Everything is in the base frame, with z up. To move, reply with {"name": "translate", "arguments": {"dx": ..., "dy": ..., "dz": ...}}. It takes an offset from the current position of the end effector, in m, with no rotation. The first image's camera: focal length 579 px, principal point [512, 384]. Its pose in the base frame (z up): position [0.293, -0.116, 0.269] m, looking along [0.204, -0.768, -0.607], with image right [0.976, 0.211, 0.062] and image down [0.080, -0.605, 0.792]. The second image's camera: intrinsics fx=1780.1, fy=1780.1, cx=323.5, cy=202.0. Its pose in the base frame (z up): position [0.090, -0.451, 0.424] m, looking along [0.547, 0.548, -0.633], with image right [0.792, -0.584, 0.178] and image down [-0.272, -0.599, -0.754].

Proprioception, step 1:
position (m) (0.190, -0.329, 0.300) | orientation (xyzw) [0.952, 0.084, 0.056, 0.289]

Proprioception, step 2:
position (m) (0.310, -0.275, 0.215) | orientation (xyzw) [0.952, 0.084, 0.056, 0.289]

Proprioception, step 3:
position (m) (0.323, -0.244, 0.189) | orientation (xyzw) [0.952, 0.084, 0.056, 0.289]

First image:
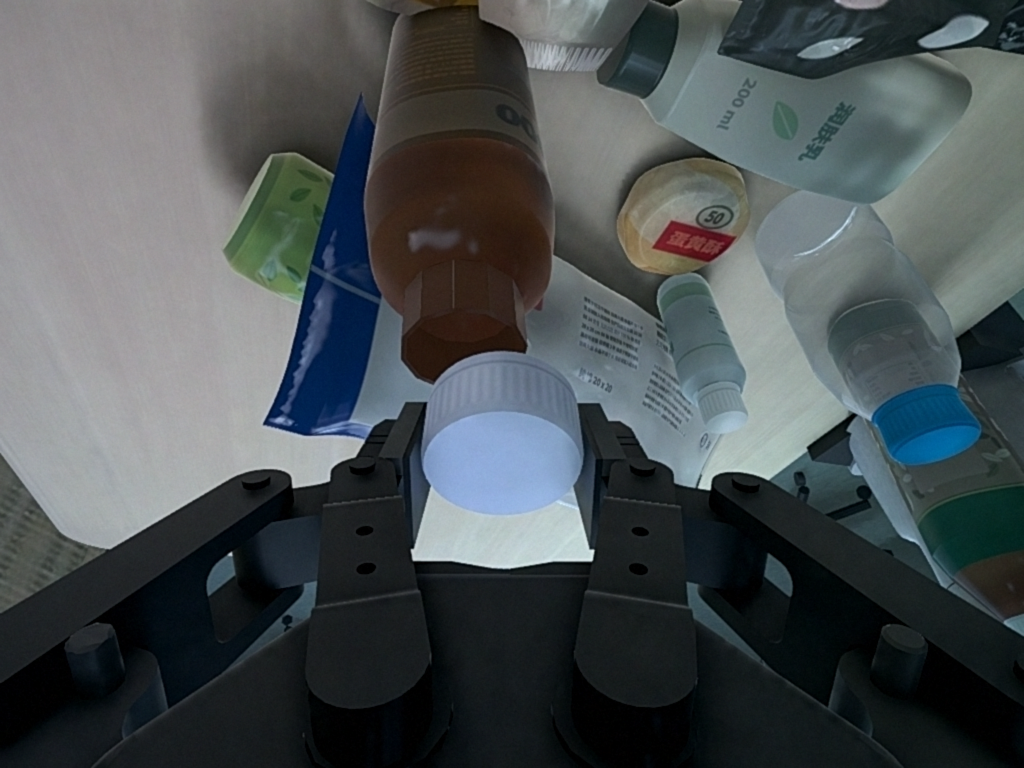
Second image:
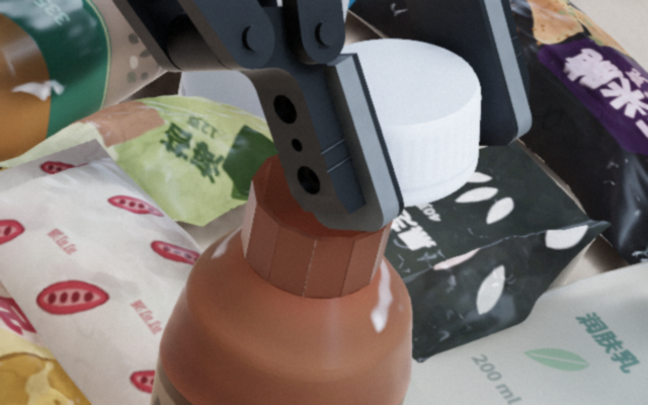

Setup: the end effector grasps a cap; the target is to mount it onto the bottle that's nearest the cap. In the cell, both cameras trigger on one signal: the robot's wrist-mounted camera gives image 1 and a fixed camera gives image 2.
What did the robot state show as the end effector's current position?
(0.323, -0.244, 0.189)
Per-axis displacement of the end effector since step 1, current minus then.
(0.133, 0.085, -0.111)
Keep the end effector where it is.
{"name": "translate", "arguments": {"dx": 0.000, "dy": 0.000, "dz": 0.000}}
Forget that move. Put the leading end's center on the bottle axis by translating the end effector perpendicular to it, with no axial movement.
{"name": "translate", "arguments": {"dx": -0.011, "dy": 0.007, "dz": 0.000}}
